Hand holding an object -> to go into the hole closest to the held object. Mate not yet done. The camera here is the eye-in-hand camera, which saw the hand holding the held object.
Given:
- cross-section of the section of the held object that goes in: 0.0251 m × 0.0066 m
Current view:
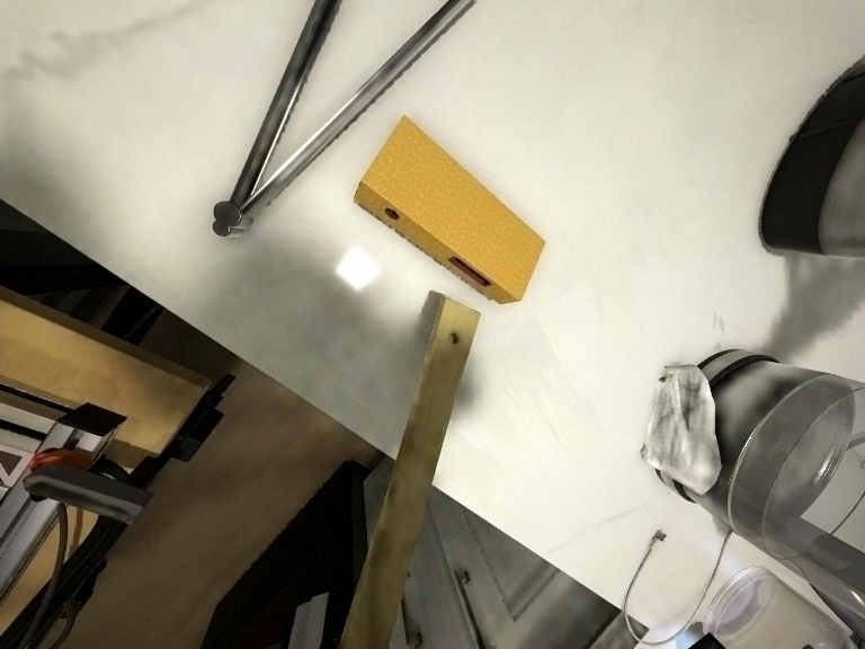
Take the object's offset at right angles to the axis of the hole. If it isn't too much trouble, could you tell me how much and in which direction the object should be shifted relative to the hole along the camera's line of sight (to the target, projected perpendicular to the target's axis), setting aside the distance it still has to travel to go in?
4 mm toward the camera

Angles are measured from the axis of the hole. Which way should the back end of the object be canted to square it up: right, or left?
It should be canted left.

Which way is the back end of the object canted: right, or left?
It's canted right.

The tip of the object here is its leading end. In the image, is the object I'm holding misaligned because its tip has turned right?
No

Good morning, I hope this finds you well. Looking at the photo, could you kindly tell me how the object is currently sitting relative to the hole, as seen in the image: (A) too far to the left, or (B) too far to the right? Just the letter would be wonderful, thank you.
B

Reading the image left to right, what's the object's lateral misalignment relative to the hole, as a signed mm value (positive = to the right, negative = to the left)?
+4 mm
